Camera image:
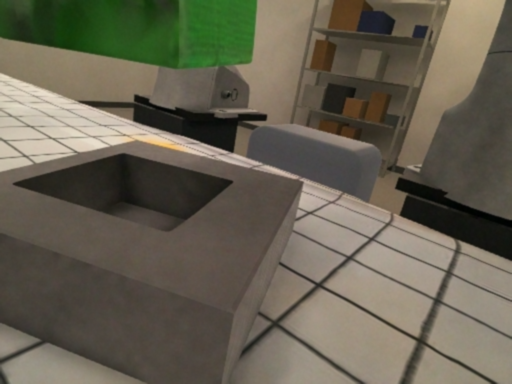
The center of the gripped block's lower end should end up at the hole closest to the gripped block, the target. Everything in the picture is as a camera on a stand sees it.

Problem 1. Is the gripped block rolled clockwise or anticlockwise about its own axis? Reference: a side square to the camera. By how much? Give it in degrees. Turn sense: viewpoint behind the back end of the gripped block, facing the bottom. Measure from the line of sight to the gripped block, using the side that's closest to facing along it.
Clockwise, 34 degrees
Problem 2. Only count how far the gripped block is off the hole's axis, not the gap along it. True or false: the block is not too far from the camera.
True
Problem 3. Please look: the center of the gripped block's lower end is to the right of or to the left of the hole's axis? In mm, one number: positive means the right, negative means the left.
-1
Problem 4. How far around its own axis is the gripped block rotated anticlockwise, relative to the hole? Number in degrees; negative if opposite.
-1
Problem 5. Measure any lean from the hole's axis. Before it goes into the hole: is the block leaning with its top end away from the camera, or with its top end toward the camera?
toward
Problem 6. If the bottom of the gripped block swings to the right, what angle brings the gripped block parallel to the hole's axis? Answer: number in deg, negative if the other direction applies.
-4
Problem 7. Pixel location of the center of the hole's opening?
x=140, y=182
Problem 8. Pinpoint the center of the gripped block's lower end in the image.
x=146, y=53
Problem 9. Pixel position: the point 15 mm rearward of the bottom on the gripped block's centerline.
x=145, y=7
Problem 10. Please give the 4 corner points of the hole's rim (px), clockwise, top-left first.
x=8, y=183, x=123, y=152, x=235, y=181, x=170, y=233
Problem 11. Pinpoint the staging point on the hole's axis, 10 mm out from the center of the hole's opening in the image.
x=142, y=161
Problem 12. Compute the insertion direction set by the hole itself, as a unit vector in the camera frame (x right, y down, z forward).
[-0.17, 0.92, 0.34]
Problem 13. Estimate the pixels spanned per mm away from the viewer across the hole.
0.8
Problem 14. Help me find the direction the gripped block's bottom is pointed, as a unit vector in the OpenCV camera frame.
[-0.13, 0.90, 0.42]
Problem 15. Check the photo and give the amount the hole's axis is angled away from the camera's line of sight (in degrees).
69 degrees
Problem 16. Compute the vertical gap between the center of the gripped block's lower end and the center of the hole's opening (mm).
55 mm
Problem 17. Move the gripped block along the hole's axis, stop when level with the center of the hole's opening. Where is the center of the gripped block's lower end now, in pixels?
x=139, y=189
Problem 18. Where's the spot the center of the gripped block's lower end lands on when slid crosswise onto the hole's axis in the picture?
x=147, y=53
